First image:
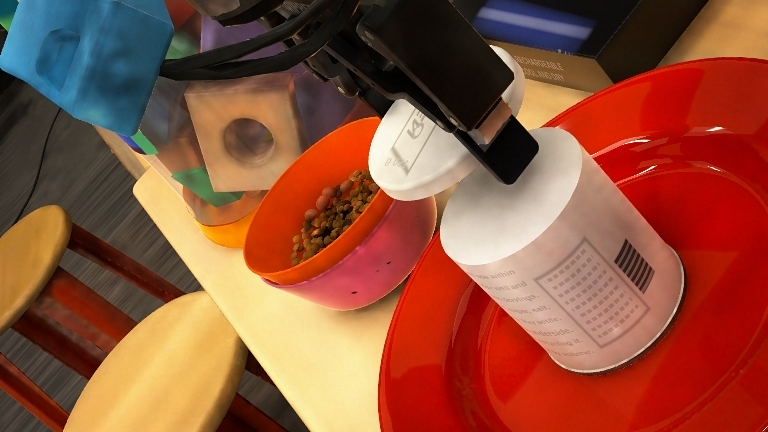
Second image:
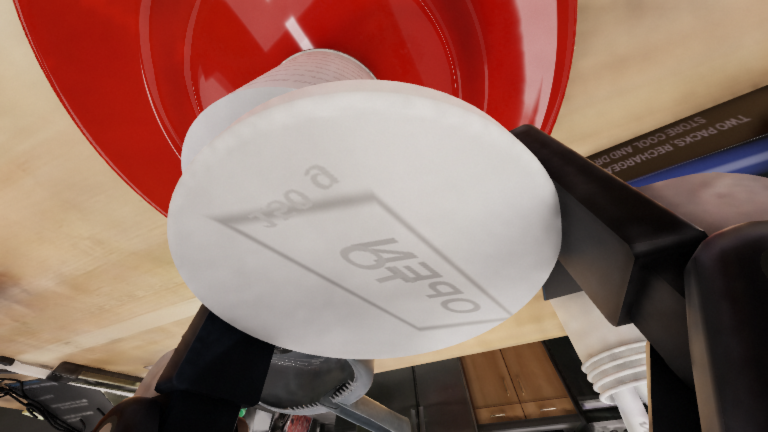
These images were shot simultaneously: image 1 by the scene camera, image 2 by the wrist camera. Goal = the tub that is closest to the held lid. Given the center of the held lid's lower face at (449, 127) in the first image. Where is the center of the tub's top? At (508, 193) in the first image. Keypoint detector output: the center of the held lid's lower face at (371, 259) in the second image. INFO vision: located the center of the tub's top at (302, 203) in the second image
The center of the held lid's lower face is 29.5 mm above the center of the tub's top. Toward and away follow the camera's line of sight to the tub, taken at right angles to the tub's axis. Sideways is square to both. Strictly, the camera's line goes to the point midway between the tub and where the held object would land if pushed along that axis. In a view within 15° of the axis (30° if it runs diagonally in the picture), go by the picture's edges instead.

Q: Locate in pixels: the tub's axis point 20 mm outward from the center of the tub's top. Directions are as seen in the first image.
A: (480, 164)

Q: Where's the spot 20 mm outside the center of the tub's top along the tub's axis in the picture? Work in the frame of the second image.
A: (287, 245)

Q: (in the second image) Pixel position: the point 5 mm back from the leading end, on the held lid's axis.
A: (371, 275)

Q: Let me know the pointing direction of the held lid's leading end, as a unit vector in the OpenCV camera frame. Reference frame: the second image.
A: [-0.03, -0.63, 0.78]

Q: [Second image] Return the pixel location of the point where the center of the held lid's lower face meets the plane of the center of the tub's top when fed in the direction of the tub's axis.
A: (371, 192)

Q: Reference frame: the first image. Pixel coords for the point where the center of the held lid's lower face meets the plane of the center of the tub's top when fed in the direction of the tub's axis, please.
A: (489, 169)

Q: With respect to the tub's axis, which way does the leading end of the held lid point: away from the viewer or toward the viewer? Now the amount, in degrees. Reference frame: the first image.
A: 1° away

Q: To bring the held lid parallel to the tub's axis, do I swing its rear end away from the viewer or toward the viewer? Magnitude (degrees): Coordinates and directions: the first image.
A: 1° away

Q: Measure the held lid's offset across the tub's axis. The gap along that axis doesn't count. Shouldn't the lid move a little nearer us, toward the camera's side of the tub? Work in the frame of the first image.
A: Yes

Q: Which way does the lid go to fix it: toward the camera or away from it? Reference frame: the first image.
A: Toward the camera, 24.6 mm.

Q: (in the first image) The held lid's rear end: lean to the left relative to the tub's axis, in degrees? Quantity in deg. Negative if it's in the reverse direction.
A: 1

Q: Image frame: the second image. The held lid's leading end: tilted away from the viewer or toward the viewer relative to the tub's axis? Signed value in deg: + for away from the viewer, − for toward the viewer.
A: 0

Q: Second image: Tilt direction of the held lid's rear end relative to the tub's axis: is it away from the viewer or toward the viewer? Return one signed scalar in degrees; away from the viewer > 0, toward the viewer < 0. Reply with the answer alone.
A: 0

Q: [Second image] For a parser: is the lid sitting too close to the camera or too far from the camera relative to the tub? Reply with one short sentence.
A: It is too close to the camera.

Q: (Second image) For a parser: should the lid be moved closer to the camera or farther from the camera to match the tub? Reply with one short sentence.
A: It should be moved farther from the camera.
